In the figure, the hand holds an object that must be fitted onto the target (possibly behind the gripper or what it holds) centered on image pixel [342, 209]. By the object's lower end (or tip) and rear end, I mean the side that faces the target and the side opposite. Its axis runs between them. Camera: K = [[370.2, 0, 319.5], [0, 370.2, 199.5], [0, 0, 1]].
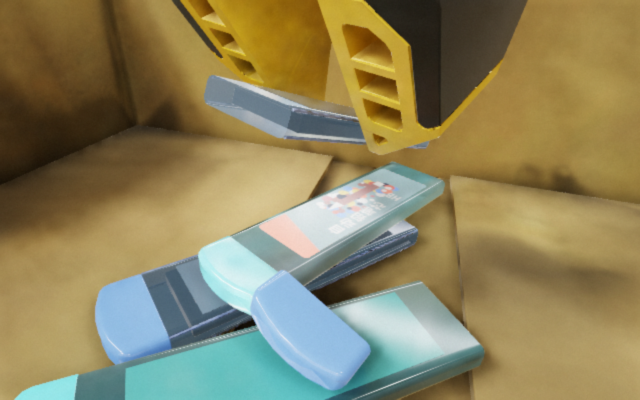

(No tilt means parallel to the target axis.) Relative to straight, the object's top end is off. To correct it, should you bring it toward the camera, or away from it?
toward
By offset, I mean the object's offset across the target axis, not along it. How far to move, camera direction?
5.8 mm toward the camera.
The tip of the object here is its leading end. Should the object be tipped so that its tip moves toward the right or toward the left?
Its tip should move toward the right.
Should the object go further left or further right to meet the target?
right
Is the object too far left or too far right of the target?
left
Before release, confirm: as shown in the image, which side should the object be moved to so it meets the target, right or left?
Right
